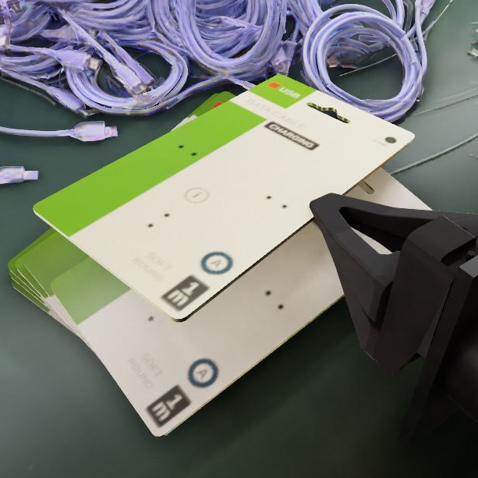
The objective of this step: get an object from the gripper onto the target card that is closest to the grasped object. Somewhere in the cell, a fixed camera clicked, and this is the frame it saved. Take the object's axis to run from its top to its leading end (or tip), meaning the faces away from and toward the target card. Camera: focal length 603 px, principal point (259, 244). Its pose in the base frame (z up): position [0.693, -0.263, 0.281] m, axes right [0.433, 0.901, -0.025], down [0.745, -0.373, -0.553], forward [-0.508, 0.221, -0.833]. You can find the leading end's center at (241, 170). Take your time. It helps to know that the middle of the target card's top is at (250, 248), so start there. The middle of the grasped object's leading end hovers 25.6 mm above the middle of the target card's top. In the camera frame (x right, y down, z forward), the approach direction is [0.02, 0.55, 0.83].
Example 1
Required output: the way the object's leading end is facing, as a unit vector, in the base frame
[0.19, -0.16, -0.97]
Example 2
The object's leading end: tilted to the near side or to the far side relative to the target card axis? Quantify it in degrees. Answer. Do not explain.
near side, 13.4°
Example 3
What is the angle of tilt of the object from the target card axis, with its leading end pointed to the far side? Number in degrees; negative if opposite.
-13.4
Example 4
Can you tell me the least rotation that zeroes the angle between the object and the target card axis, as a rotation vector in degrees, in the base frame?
[9, 11, 0]
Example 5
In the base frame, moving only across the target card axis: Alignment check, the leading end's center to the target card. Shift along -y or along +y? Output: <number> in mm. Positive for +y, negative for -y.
-10
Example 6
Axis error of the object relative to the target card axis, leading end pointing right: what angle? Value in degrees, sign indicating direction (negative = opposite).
-4.4
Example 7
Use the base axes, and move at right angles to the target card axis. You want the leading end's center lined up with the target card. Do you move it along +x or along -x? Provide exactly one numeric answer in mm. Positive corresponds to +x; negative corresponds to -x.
+30
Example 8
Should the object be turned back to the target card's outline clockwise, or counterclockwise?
clockwise
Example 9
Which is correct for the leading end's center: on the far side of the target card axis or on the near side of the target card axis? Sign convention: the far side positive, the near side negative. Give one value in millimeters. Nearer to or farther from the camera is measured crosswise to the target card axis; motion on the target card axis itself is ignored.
+31
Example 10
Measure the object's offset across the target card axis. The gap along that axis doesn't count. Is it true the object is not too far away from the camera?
No
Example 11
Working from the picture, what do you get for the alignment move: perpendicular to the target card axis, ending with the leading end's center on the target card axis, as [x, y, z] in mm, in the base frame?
[29.7, -10.3, 0.0]
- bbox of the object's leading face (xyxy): [27, 76, 418, 325]
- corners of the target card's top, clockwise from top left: (43, 283), (315, 112), (445, 215), (157, 441)
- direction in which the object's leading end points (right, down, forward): [-0.04, 0.73, 0.68]
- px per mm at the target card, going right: 1.9
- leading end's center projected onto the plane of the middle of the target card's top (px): (244, 200)
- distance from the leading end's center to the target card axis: 31 mm
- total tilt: 14.1°
